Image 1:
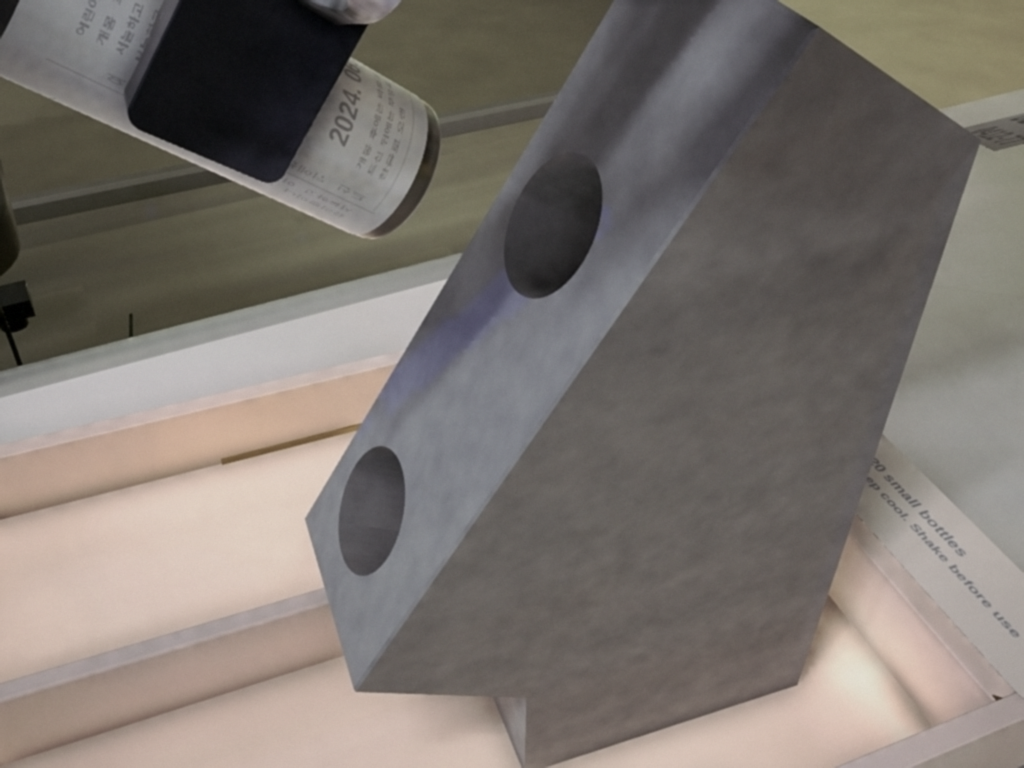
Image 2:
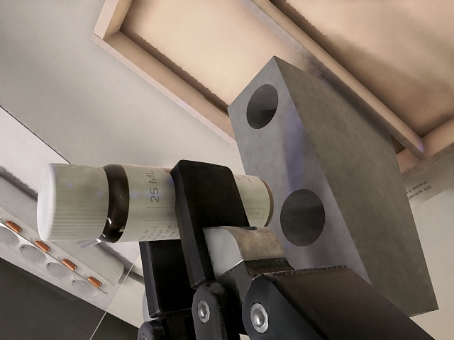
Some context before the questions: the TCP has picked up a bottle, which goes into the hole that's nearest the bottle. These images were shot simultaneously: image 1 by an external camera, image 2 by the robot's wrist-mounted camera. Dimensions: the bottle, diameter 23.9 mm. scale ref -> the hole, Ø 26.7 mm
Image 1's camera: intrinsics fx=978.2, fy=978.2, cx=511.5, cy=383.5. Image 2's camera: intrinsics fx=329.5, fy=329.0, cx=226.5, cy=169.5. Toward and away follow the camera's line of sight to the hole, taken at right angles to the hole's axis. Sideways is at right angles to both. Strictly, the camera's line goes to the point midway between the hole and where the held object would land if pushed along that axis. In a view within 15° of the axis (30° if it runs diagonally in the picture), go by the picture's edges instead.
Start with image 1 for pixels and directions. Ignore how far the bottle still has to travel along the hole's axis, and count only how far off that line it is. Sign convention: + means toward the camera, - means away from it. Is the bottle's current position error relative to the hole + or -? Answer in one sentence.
The error is -.

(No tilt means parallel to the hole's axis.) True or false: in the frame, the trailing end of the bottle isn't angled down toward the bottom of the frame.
True

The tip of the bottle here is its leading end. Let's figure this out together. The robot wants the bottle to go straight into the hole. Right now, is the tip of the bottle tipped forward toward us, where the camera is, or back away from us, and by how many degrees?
Back away from us, 3 degrees.

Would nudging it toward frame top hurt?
No

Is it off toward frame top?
No

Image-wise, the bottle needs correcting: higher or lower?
Higher
